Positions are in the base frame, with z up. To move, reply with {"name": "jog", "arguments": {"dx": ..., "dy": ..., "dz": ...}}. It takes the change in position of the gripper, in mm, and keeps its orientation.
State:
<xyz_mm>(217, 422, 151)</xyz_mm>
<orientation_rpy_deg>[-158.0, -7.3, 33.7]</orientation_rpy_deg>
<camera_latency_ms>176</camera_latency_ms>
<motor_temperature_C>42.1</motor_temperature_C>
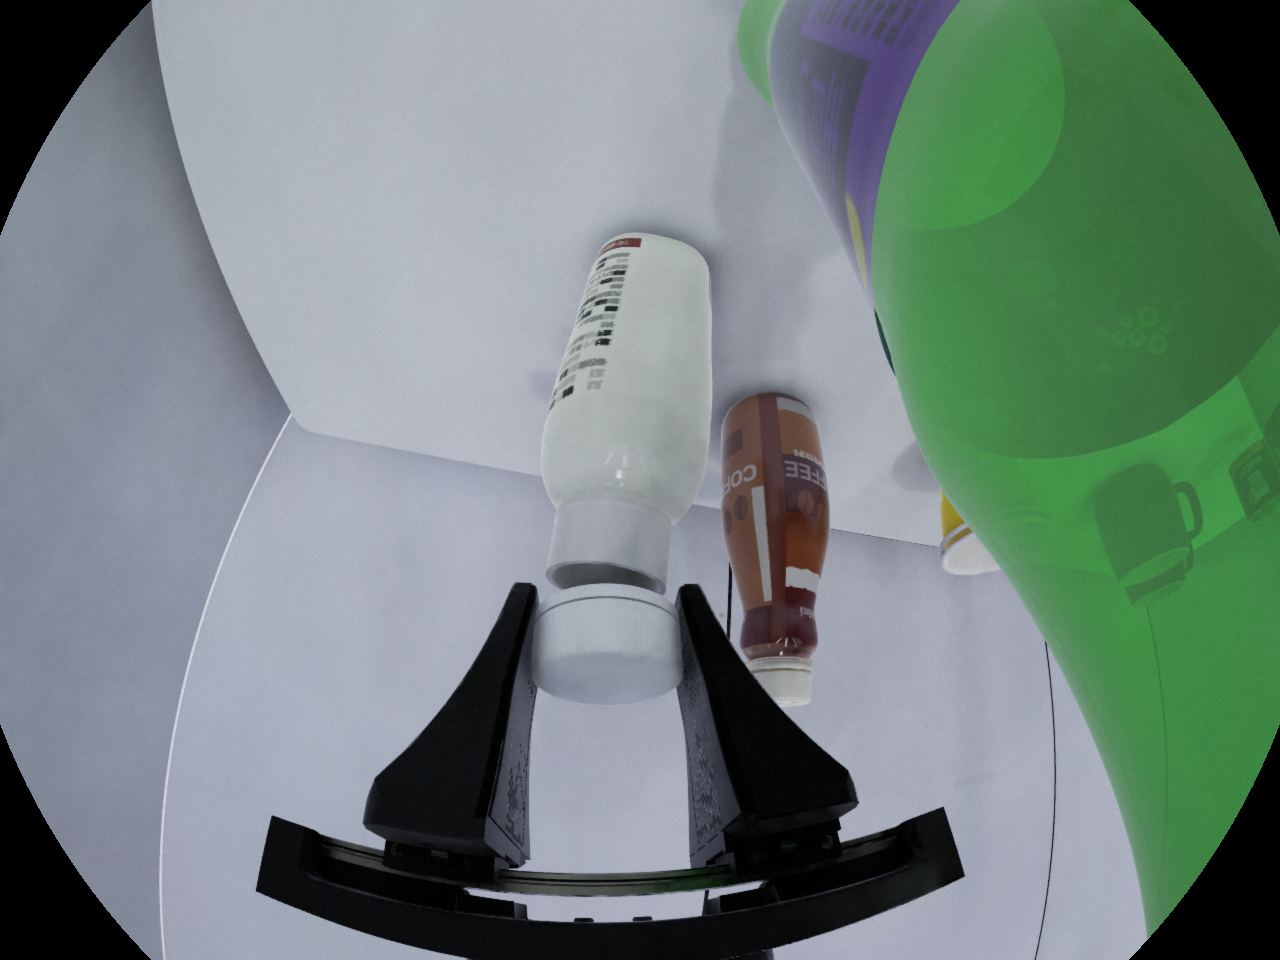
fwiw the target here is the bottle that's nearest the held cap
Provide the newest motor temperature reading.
42.1 C

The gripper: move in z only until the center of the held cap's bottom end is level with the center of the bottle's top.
{"name": "jog", "arguments": {"dx": 0, "dy": 0, "dz": -11}}
